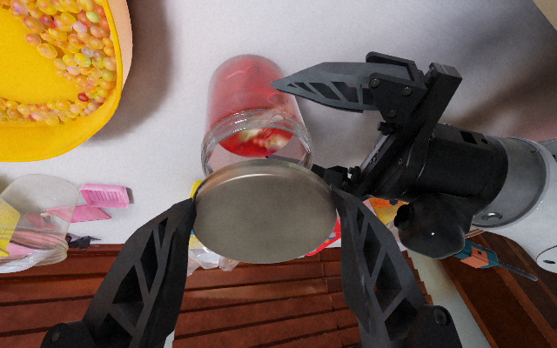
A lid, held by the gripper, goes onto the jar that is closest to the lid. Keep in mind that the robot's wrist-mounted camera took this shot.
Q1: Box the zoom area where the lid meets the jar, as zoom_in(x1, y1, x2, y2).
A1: zoom_in(150, 20, 420, 290)
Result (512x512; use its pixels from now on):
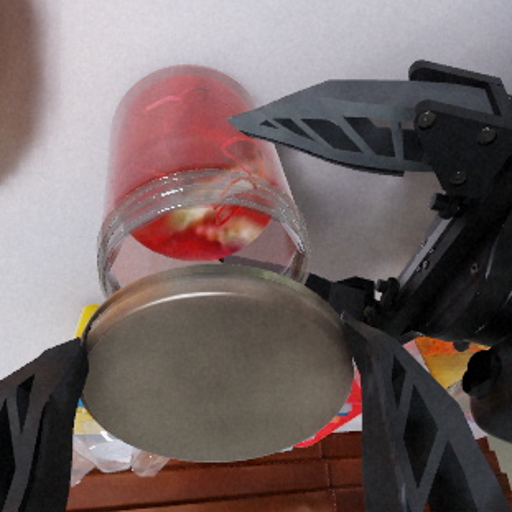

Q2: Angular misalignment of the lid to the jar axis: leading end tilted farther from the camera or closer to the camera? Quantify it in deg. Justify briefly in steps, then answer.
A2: Leading end at (217, 370)
10 mm back along its center line: (217, 396)
If it were straight, that would be at (221, 399)
The difference has a component of 2.9 px closer to the camera
At about 1.27 px/mm, that's 2.9 / 1.27 = 2.3 mm
Its back end leans asin(2.3 / 10) = 13° that way, so its leading end points farther from the camera
Final answer: 13° farther

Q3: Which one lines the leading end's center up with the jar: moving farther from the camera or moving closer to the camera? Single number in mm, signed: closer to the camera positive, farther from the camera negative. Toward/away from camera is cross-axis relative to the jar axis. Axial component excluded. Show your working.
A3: Leading end at (217, 370), jar at (209, 283)
Gap along the axis ≈ 39.7 mm
Pushed straight on, it lands at (205, 276)
Its miss has a component of 7.6 px closer to the camera
Scale that way ≈ 1.62 px/mm
Offset = 7.6 / 1.62 = 4.7 mm
Final answer: -4.7

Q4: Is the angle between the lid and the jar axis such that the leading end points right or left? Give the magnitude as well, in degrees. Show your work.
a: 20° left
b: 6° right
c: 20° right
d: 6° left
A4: Leading end at (217, 370)
10 mm back along its center line: (217, 396)
If it were straight, that would be at (221, 399)
The difference has a component of 3.4 px left
At about 3.27 px/mm, that's 3.4 / 3.27 = 1.0 mm
Its back end leans asin(1.0 / 10) = 6° that way, so its leading end points right
Final answer: b

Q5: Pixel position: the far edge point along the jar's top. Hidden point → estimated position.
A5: (216, 336)

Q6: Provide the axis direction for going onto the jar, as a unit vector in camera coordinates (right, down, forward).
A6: [-0.16, -0.79, 0.59]

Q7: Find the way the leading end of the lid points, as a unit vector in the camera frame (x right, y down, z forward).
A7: [-0.05, -0.64, 0.77]
